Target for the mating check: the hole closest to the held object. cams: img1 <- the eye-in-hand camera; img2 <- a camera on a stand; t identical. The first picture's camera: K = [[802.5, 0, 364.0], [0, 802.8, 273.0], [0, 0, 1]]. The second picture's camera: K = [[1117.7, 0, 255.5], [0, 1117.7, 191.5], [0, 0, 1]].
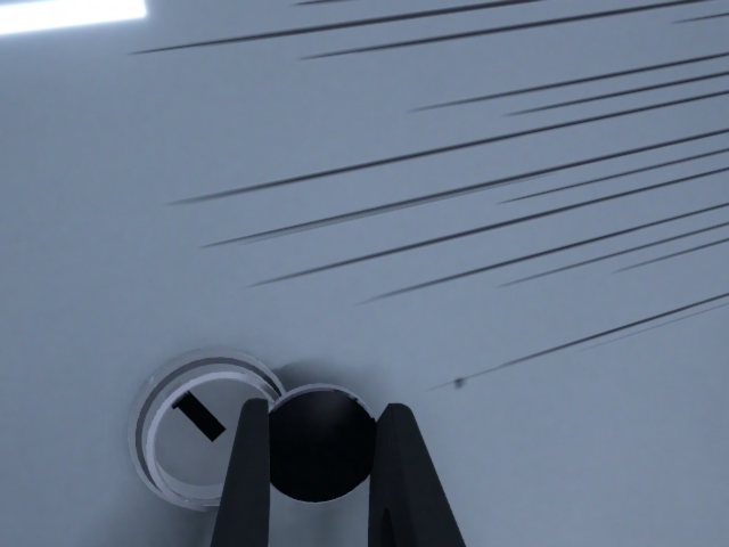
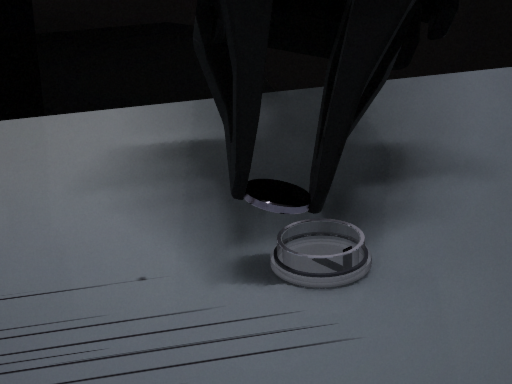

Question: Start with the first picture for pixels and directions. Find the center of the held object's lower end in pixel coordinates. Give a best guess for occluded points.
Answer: [316, 439]
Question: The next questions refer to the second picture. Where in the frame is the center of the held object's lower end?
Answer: [275, 202]
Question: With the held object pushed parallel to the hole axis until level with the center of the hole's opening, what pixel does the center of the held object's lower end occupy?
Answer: [276, 245]
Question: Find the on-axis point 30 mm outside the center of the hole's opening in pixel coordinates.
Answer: [320, 140]
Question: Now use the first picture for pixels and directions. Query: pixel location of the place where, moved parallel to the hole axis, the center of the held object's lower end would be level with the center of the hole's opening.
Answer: [292, 413]
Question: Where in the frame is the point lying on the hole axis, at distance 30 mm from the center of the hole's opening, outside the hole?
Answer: [266, 517]
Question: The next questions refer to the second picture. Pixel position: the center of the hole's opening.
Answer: [320, 237]
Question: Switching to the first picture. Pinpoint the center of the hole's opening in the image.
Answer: [220, 442]
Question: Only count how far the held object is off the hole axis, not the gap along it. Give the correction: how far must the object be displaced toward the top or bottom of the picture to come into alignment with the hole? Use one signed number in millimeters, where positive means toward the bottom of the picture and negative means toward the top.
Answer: +3.6 mm
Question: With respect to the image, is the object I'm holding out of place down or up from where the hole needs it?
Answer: up
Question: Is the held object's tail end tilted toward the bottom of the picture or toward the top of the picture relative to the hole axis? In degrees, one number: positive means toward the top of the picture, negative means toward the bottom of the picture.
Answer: -3
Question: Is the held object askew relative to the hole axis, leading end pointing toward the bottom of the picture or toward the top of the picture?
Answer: Up
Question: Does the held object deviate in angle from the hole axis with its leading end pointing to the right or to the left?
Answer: Right
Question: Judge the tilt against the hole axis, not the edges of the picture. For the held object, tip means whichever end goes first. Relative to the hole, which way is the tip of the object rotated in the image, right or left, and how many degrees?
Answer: Right, 12 degrees
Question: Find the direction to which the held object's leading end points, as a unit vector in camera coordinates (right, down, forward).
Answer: [-0.17, -0.21, 0.96]
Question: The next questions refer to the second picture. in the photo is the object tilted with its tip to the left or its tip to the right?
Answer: left
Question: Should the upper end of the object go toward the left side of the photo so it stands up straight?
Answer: Yes
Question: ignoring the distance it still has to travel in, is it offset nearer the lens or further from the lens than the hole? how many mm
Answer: nearer the lens, 4.8 mm
